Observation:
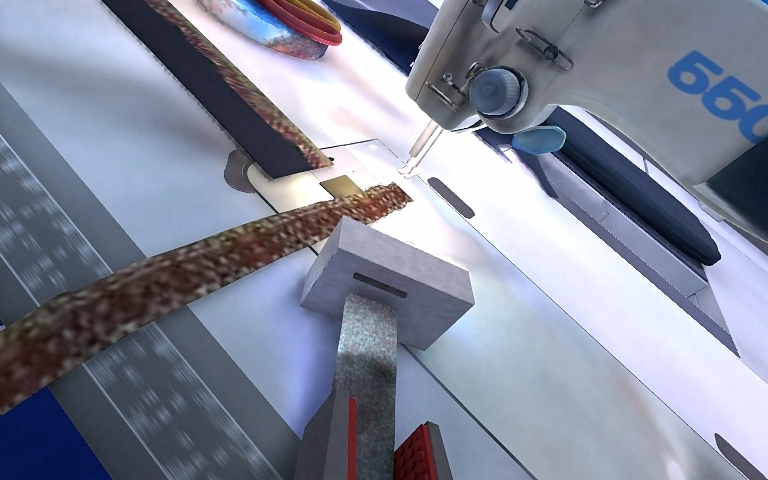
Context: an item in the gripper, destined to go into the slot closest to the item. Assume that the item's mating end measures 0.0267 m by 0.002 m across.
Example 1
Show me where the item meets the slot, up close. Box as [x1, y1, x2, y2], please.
[210, 120, 570, 480]
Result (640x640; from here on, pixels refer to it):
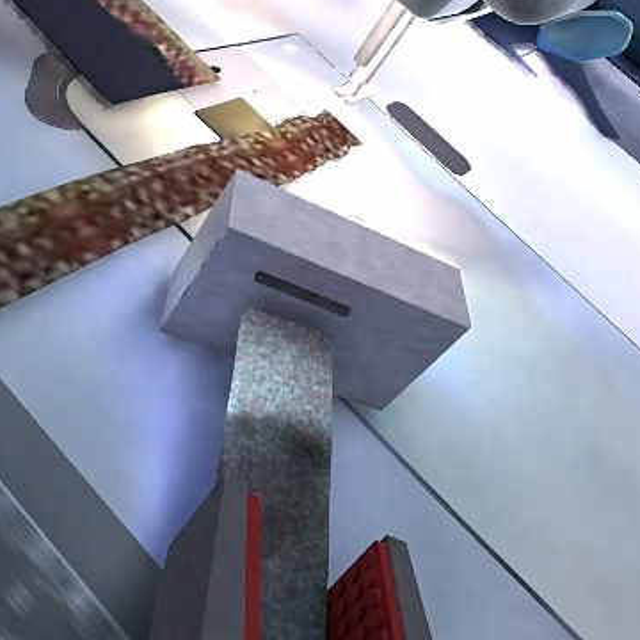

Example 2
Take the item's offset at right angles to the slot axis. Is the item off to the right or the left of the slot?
It's off to the left.

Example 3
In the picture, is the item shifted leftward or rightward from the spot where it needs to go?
It's shifted leftward.

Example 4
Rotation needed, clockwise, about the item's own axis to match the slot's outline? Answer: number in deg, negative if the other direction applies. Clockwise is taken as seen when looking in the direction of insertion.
+4

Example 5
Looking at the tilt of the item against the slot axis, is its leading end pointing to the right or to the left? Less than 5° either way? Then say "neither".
neither

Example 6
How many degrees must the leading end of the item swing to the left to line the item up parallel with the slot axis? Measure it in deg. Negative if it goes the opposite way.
+2

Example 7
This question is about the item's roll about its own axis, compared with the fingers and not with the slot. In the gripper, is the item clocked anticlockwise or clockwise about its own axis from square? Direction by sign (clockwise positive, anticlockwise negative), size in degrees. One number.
-6

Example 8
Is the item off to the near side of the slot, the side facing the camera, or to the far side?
far

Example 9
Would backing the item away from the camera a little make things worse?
Yes

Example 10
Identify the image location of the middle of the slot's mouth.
(303, 294)

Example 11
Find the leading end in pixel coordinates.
(289, 321)

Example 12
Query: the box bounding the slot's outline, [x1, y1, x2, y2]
[254, 272, 351, 315]

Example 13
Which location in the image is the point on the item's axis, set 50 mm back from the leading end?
(271, 506)

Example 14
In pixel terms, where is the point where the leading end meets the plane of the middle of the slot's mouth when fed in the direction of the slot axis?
(289, 308)

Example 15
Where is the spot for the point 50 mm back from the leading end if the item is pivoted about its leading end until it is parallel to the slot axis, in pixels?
(280, 501)
